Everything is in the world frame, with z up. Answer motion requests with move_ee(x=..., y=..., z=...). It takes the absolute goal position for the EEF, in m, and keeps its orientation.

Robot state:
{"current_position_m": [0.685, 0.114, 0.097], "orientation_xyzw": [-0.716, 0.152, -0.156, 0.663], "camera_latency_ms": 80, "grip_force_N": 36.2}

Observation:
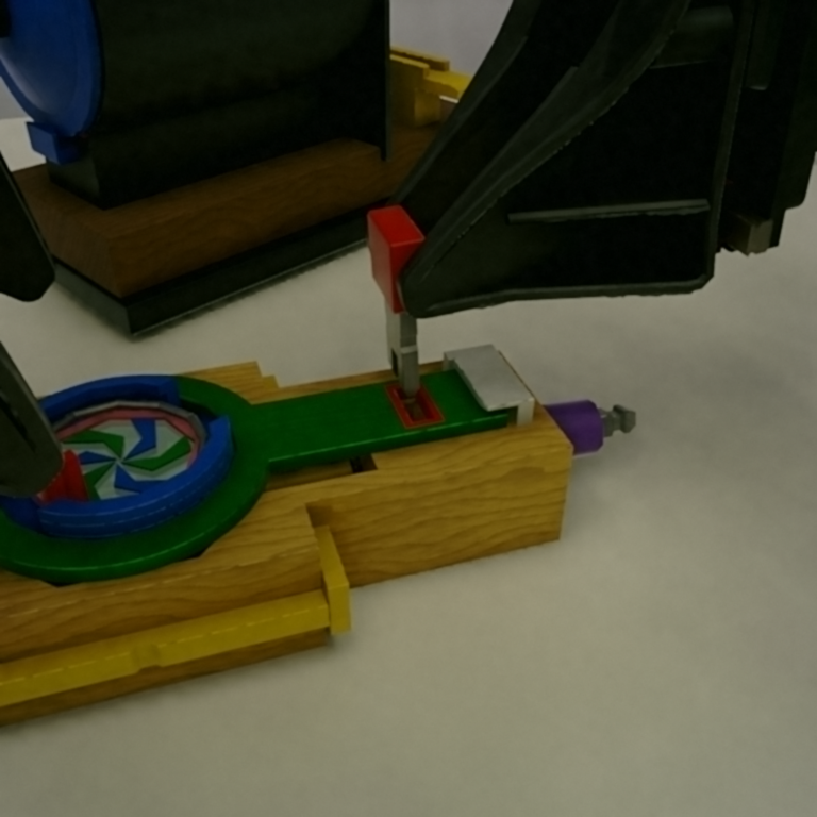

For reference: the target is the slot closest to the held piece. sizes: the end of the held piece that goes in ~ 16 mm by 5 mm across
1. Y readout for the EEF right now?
0.114 m

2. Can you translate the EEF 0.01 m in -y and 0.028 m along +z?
move_ee(x=0.685, y=0.104, z=0.125)

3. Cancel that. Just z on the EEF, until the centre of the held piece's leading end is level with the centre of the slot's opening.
move_ee(x=0.685, y=0.114, z=0.091)
